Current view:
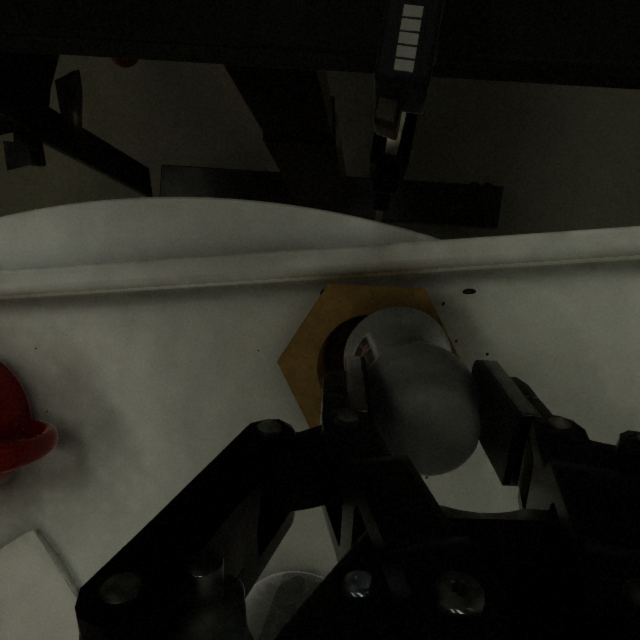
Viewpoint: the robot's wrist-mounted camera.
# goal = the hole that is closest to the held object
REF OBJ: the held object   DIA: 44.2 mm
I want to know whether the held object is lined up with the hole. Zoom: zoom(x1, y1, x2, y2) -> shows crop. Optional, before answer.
zoom(260, 210, 580, 530)
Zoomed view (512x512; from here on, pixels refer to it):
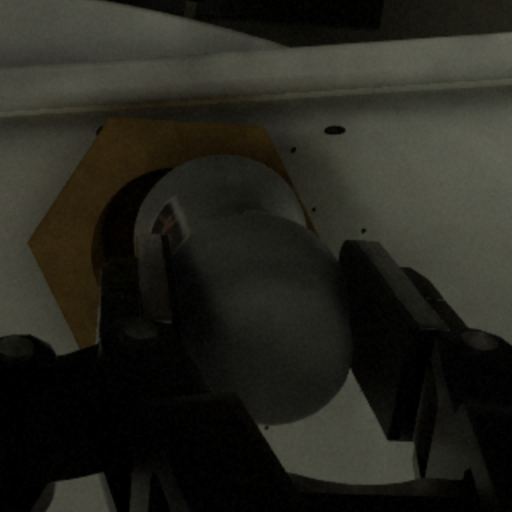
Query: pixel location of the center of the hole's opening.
[177, 253]
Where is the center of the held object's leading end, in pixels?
[219, 237]
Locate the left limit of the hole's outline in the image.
[91, 252]
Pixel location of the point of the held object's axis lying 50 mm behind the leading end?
[255, 314]
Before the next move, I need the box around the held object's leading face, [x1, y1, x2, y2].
[133, 154, 304, 316]
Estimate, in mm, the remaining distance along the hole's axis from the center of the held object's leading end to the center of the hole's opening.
Unclear when looking along the axis: about 0 to 12 mm. A side view would settle it.
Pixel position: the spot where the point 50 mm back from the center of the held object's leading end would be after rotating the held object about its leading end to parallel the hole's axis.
[232, 268]
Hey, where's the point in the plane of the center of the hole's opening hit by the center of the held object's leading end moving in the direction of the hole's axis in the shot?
[217, 234]
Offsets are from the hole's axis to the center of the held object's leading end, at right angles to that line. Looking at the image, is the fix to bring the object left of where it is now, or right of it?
The fix is to bring it left.
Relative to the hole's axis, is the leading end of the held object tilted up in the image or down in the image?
up
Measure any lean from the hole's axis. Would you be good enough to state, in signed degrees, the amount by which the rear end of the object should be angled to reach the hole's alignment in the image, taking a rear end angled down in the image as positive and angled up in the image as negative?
-11°
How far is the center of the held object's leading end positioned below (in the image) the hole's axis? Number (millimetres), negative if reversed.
-5.3
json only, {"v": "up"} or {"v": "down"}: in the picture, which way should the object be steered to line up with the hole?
{"v": "down"}
